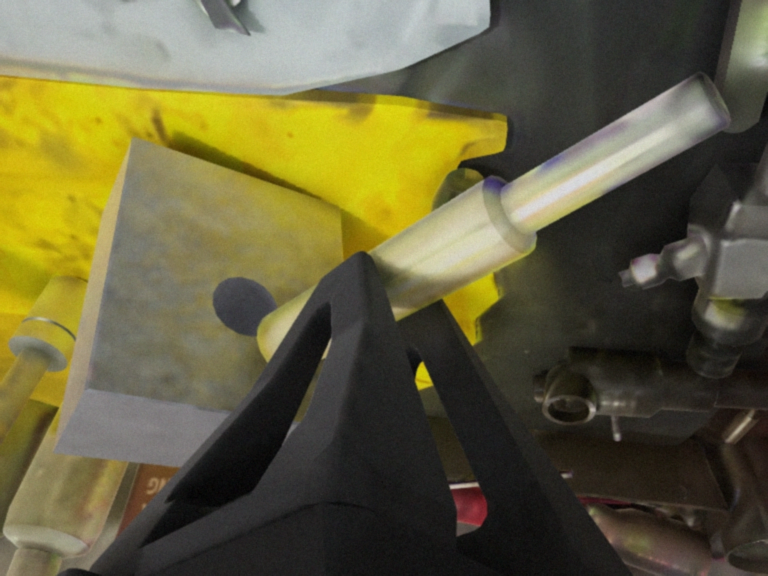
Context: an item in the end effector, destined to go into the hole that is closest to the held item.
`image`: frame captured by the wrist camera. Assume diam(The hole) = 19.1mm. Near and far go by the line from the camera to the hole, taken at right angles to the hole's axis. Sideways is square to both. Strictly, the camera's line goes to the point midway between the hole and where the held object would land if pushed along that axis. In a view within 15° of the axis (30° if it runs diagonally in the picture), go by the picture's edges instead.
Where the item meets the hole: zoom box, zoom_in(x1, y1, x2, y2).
zoom_in(90, 170, 460, 540)
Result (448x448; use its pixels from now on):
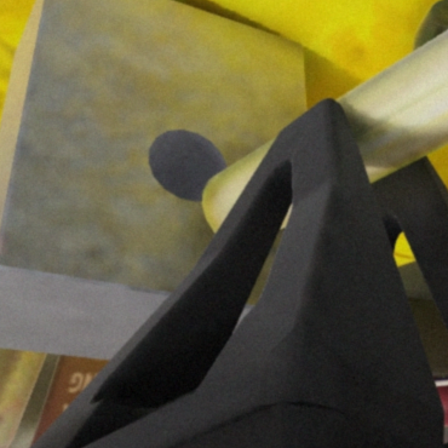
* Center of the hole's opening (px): (189, 164)
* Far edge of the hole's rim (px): (210, 140)
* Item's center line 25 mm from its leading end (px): (305, 168)
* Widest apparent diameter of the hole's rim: 85 px
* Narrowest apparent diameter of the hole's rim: 65 px
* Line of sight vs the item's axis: 42 deg
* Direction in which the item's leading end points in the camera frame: [-0.68, 0.38, 0.62]
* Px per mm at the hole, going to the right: 4.4
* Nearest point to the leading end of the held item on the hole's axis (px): (196, 155)
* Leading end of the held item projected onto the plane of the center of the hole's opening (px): (225, 218)
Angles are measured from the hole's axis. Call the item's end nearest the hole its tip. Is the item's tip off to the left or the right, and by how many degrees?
The left, 13°
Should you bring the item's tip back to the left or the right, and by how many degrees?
The right, 13°
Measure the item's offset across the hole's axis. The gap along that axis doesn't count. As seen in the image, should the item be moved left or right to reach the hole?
Left
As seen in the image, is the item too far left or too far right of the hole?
Too far right
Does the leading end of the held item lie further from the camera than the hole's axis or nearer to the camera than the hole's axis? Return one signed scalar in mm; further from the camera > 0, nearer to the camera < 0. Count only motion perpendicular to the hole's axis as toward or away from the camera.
-5.6
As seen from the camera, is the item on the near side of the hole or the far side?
near
